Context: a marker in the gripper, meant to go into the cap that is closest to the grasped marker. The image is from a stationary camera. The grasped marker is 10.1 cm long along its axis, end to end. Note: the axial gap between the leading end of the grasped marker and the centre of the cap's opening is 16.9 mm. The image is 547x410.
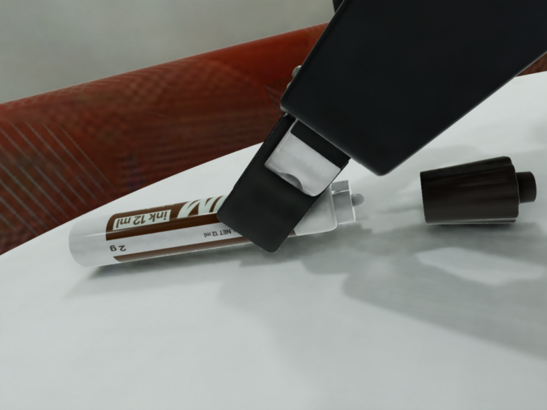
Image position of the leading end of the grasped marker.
(364, 198)
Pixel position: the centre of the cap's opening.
(422, 198)
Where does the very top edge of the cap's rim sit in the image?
(420, 174)
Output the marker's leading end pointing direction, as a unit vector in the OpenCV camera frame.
[0.96, -0.16, -0.23]
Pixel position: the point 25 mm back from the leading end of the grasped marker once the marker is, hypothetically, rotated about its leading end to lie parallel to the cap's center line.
(288, 207)
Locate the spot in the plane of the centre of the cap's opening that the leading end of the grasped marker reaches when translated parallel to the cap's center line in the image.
(422, 192)
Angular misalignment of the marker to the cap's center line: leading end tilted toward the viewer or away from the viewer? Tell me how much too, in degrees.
5.9 degrees away
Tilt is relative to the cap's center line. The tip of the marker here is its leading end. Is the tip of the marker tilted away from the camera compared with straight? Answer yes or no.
yes
